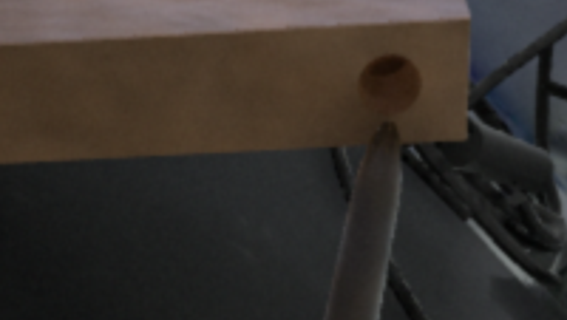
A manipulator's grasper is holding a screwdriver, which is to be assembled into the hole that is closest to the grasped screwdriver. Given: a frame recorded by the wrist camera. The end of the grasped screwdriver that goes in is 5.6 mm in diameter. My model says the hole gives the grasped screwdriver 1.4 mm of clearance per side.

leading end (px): [389, 125]
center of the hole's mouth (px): [389, 85]
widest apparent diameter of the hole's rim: 65 px
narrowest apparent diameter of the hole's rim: 59 px
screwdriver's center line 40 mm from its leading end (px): [356, 291]
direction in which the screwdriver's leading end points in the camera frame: [0.20, -0.64, 0.74]
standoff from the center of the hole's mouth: 0.6 mm
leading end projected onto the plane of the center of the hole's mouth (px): [389, 123]
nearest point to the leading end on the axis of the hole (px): [389, 87]
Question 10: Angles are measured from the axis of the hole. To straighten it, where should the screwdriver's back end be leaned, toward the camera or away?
It should be leaned toward the camera.
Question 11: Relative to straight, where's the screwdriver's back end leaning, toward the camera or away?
It's leaning away from the camera.
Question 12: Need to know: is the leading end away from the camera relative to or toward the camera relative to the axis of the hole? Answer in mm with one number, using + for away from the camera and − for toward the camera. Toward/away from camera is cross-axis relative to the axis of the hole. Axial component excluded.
5.3
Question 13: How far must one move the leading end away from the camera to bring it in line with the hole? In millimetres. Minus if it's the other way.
-5.3
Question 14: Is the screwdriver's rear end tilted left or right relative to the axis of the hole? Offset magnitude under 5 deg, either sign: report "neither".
left
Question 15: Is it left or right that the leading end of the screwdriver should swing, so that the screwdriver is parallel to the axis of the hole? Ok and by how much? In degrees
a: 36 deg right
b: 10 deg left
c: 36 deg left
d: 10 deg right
b
